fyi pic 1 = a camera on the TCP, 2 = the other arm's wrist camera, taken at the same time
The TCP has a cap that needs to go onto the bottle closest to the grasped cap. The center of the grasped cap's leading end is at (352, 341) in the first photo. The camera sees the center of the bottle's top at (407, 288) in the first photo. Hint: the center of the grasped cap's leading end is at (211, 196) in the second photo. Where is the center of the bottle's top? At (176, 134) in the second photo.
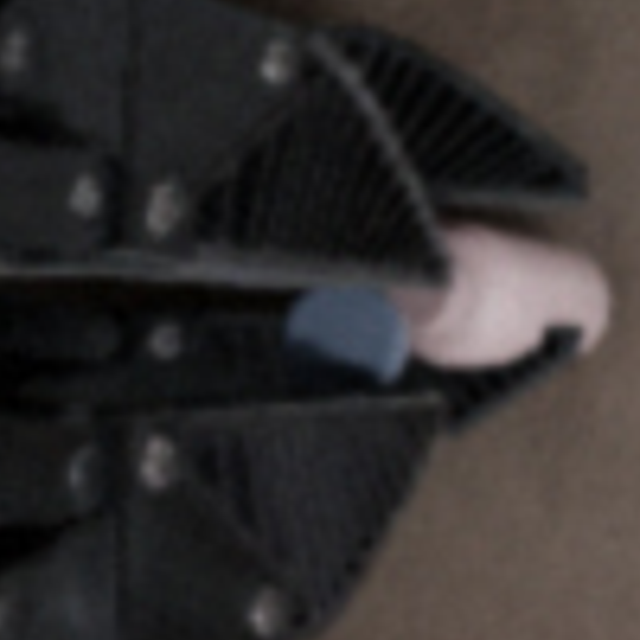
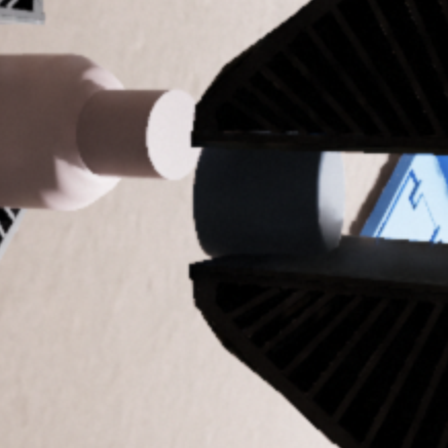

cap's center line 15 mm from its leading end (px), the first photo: (339, 340)
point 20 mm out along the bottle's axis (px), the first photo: (348, 282)
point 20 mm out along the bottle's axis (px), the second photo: (311, 137)
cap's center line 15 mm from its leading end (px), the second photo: (332, 196)
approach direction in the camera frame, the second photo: [-0.91, 0.00, 0.42]
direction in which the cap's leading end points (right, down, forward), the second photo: [-0.99, 0.01, 0.13]
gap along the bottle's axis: 8 mm
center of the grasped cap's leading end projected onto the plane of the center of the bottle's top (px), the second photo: (155, 193)
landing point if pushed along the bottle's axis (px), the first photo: (377, 341)

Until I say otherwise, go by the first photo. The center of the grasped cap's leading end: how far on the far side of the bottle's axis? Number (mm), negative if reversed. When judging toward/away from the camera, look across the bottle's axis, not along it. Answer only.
4

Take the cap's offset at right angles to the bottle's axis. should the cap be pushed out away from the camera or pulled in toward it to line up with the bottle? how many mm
pulled in toward the camera, 4 mm

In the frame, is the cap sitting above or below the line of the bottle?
Below

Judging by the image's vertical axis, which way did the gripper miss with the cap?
Down

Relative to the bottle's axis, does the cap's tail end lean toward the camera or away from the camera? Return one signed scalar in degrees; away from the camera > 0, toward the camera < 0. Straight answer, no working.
-17

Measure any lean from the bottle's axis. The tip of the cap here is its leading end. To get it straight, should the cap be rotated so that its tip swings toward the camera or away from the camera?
Toward the camera

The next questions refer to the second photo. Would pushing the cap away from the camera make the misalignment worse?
No

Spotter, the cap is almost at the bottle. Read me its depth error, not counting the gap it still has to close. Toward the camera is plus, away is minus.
+4 mm
